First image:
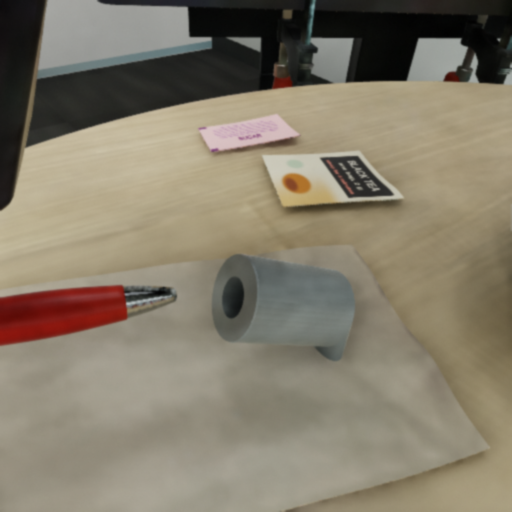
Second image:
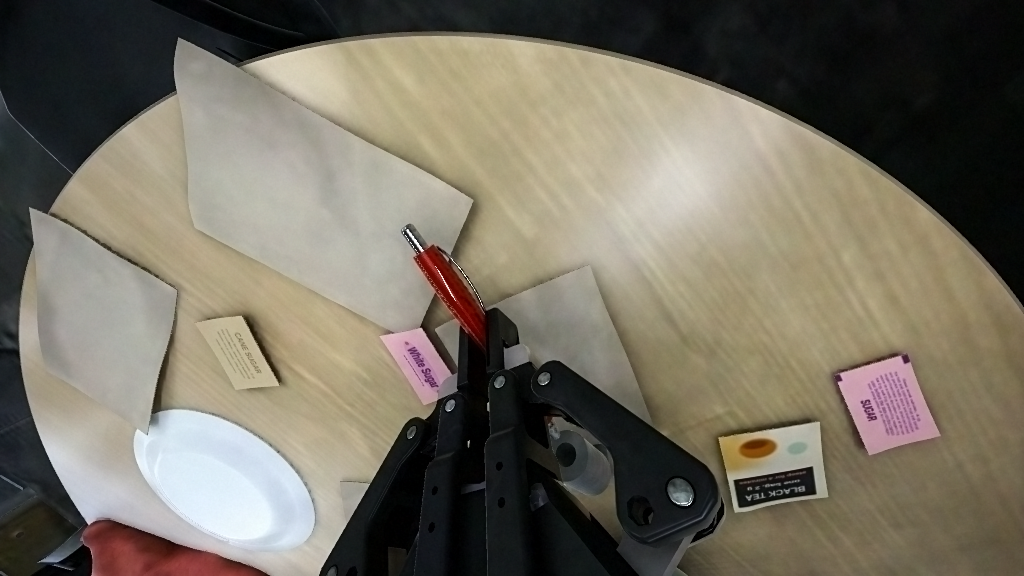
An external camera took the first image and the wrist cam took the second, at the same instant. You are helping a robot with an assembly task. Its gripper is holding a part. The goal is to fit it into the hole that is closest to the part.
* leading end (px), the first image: [175, 294]
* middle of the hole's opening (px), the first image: [232, 297]
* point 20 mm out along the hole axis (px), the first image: [173, 291]
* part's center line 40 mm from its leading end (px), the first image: [30, 316]
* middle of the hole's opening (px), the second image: [565, 454]
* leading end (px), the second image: [557, 436]
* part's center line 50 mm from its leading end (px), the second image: [512, 373]
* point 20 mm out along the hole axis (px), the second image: [550, 444]
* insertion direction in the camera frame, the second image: [0.52, 0.61, 0.60]
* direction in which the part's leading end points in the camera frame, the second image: [0.51, 0.80, 0.31]
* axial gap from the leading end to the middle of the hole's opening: 16.8 mm
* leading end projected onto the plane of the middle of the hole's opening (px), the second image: [569, 445]
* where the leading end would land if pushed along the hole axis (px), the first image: [223, 299]
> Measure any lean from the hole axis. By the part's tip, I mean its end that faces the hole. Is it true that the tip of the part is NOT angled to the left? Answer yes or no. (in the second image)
yes
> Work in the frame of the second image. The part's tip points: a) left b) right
b
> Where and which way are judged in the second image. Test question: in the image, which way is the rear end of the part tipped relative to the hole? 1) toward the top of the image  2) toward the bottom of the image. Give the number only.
1
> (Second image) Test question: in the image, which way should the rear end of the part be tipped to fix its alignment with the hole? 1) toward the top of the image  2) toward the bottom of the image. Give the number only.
2
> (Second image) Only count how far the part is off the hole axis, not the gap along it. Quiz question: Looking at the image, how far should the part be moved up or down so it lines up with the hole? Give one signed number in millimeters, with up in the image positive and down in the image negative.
-4.5 mm
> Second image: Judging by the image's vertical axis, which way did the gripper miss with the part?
Up
